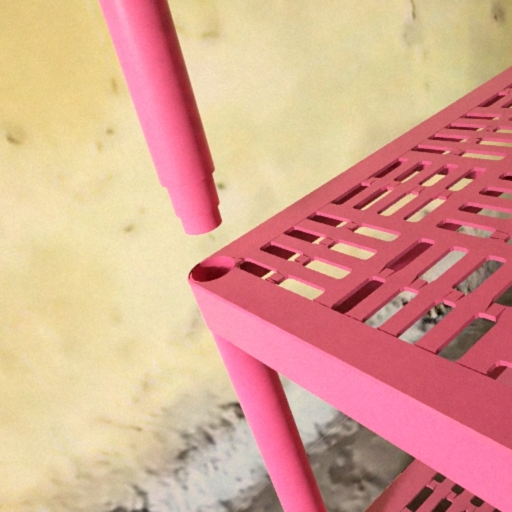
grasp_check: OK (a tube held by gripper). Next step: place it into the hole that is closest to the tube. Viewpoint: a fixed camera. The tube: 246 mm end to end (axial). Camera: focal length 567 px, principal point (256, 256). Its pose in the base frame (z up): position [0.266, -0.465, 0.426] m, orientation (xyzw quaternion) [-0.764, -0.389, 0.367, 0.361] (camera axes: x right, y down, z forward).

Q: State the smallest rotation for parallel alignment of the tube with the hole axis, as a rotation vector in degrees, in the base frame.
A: [3, -1, 0]
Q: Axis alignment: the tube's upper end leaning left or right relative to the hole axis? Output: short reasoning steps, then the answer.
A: Leading end at (203, 225)
50 mm back along its center line: (169, 118)
If it were straight, that would be at (163, 120)
The difference has a component of 6.6 px right
At about 2.44 px/mm, that's 6.6 / 2.44 = 2.7 mm
Its upper end leans asin(2.7 / 50) = 3° that way, so its leading end points left
Answer: Right
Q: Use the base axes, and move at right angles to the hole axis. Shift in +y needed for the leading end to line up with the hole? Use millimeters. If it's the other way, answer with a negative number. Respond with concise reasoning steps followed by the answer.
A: Move right ≈ -2.8 mm, along [0.22, 0.98, 0.00]
Move away from the camera ≈ -0.1 mm, along [-0.98, 0.22, 0.00]
y: -2.8 × 0.98 + -0.1 × 0.22 = -2.8 mm
Answer: -2.8
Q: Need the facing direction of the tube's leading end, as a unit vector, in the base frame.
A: [-0.01, -0.05, -1.00]
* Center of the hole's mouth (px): (213, 269)
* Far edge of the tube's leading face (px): (200, 218)
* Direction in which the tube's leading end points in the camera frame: [0.23, 0.85, 0.47]
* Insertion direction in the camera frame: [0.28, 0.84, 0.47]
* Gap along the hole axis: 22.7 mm
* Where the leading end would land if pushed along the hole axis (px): (218, 267)
